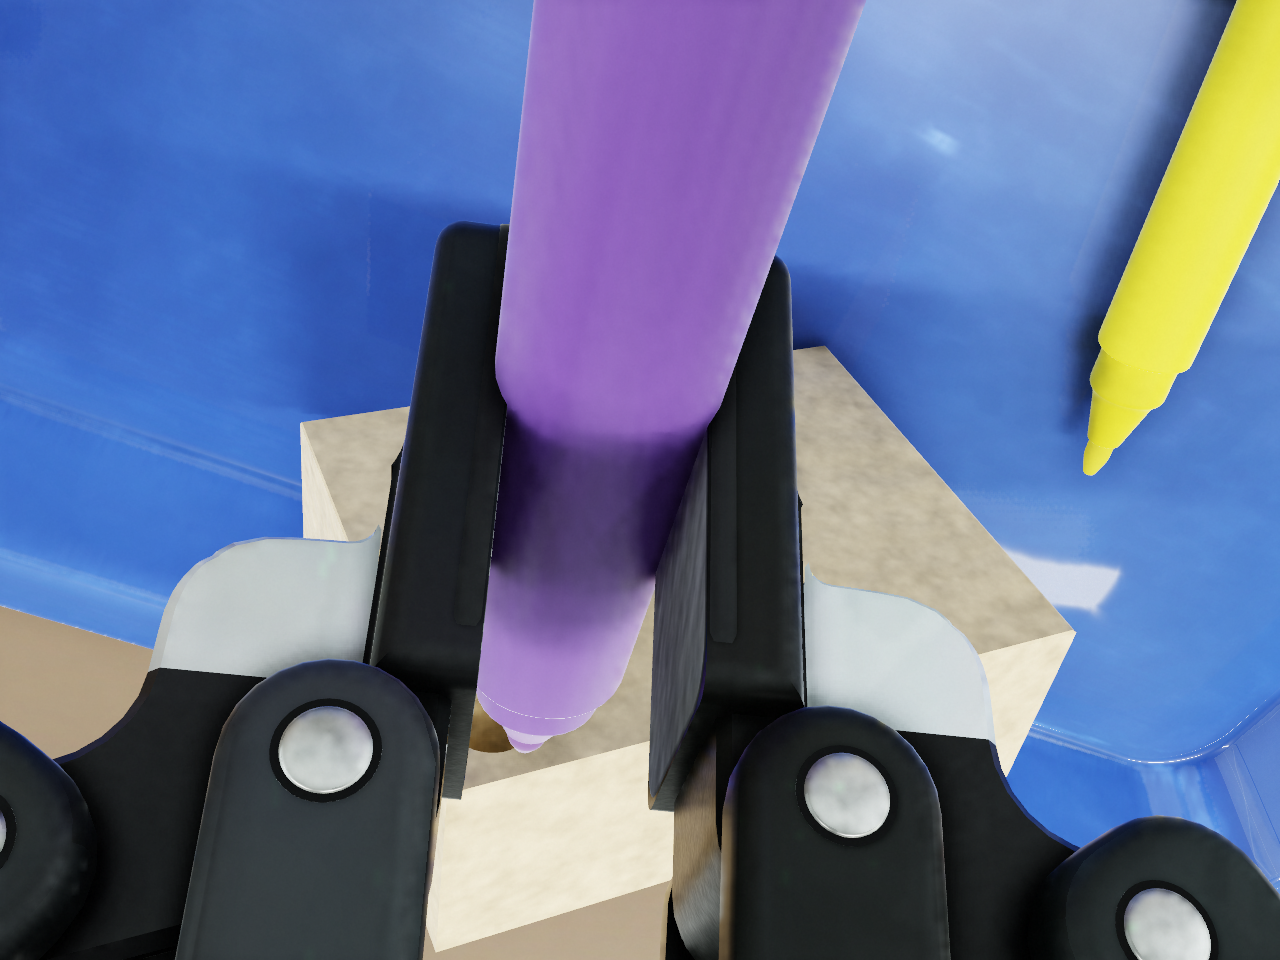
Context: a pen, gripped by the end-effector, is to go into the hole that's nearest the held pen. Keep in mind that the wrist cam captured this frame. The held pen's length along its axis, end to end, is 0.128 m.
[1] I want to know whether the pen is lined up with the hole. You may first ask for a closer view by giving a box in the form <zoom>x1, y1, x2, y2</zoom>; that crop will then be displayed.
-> <zoom>250, 520, 690, 960</zoom>
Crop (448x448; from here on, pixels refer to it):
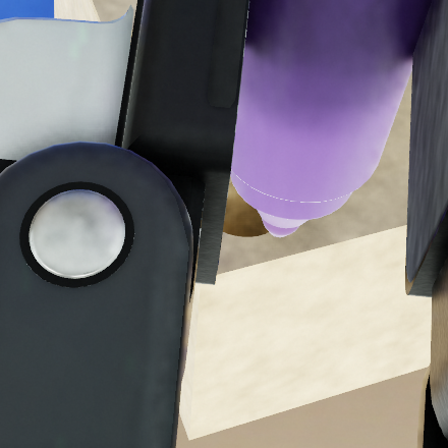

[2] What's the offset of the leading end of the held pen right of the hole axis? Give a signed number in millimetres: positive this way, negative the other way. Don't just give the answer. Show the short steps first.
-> Leading end at [278, 230], hole at [244, 208]
Gap along the axis ≈ 4.6 mm
Pushed straight in, it lands at [275, 256]
Its miss has a component of 35.9 px right
Scale that way ≈ 8.68 px/mm
Offset = 35.9 / 8.68 = 4.1 mm
So: +4.1

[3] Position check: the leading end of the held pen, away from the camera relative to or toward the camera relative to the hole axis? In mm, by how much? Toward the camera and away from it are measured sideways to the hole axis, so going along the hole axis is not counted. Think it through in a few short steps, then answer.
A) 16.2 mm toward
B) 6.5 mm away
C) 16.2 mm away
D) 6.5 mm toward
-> Leading end at [278, 230], hole at [244, 208]
Gap along the axis ≈ 4.6 mm
Pushed straight in, it lands at [275, 256]
Its miss has a component of 44.5 px toward the camera
Scale that way ≈ 6.86 px/mm
Offset = 44.5 / 6.86 = 6.5 mm
So: D

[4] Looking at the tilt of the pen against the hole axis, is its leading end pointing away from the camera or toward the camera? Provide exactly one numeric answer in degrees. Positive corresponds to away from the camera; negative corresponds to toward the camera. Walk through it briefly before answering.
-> Leading end at [278, 230]
30 mm back along its center line: [304, 117]
If it were straight, that would be at [302, 35]
The difference has a component of 70.1 px toward the camera
At about 7.34 px/mm, that's 70.1 / 7.34 = 9.6 mm
Its back end leans asin(9.6 / 30) = 19° that way, so its leading end points away from the camera
So: +19

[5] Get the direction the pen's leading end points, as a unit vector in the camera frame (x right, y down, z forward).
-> [-0.15, 0.52, 0.84]
